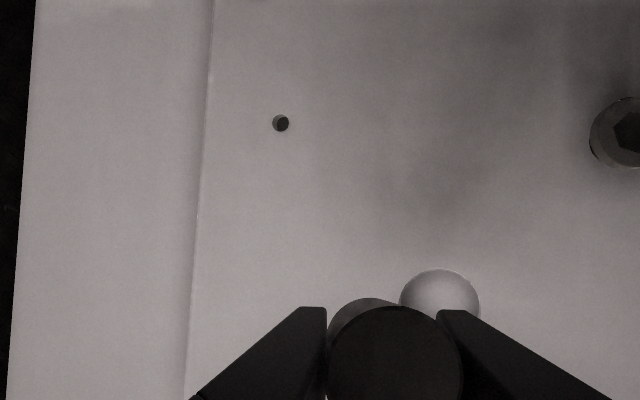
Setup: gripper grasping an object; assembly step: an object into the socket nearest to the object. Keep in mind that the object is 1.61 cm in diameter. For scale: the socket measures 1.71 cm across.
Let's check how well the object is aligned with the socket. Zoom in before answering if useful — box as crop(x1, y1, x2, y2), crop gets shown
crop(210, 60, 550, 400)
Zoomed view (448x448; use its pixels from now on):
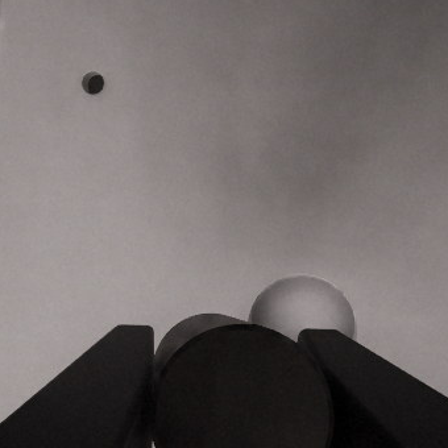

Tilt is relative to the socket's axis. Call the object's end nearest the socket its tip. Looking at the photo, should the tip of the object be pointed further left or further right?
It should be pointed further right.

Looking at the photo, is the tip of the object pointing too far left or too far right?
It's pointing too far left.

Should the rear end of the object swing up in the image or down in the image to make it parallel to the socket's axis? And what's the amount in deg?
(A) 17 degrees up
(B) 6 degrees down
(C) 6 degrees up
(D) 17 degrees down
B

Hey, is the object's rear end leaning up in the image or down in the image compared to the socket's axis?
Up

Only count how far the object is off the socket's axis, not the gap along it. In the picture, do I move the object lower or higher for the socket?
Move it higher in the picture.

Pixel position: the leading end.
(210,372)

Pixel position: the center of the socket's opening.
(302,328)

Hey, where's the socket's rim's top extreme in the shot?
(302,274)

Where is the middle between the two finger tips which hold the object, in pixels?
(209,372)

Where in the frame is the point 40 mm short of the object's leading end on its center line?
(234,405)

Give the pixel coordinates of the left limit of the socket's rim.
(248,327)

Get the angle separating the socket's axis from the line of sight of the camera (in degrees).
8 degrees

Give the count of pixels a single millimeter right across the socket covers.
6.3

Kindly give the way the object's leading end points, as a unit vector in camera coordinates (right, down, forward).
[0.01, 0.11, 0.99]

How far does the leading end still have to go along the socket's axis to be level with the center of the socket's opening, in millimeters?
Unclear from nearly end-on: probably 17 to 34 mm. A side view would help.

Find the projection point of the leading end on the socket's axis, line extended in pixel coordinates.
(300,354)

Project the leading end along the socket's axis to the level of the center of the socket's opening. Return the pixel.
(226,344)
